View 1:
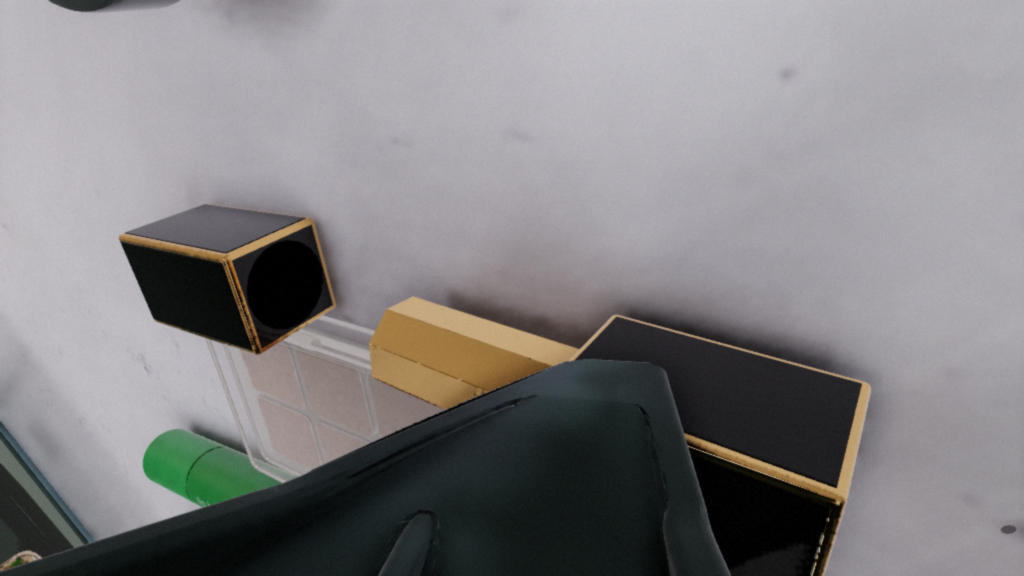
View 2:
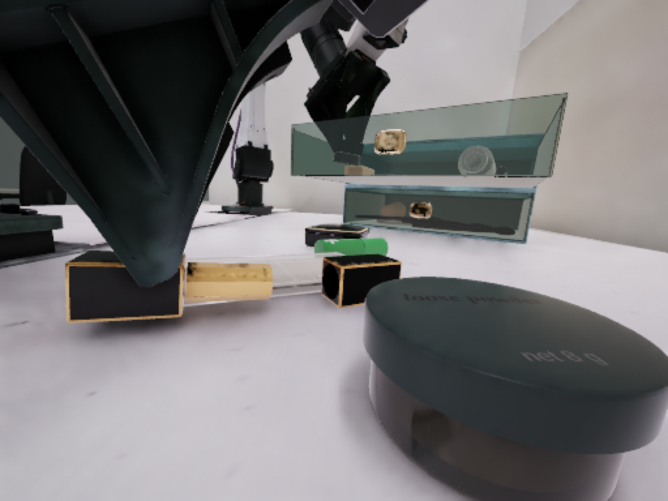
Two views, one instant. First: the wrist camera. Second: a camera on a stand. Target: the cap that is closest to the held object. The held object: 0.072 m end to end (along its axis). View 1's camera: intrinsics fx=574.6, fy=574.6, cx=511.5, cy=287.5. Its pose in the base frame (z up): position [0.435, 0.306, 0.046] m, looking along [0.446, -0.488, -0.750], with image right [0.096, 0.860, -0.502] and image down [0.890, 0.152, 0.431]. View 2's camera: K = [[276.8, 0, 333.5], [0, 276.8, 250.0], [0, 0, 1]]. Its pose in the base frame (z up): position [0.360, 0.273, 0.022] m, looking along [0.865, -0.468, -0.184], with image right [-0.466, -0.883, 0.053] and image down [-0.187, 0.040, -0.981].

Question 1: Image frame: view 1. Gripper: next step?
Swing the held object's rear end 5 deg up in the image, pivoting on its leading end. Shift the held object 5.5 mm up in the image and 2.7 mm towards the camera. Then slide it straight in.
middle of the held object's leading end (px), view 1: (403, 342)
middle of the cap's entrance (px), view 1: (287, 285)
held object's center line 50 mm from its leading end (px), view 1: (664, 440)
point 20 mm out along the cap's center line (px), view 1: (357, 300)
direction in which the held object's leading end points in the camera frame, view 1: [-0.82, -0.23, 0.52]
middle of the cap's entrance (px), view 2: (330, 281)
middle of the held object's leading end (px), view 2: (268, 281)
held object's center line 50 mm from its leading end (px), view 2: (146, 282)
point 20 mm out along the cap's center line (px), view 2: (294, 285)
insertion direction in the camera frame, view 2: [0.88, -0.04, 0.47]
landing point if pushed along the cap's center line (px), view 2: (325, 276)
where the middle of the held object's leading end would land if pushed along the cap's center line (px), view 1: (290, 313)

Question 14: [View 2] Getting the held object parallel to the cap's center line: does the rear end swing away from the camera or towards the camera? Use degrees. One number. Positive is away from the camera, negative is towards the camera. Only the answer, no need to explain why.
-1

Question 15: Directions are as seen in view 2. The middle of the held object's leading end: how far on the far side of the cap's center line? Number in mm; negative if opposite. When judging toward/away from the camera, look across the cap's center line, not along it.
5.3

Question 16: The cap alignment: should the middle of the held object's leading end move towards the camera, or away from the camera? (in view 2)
towards
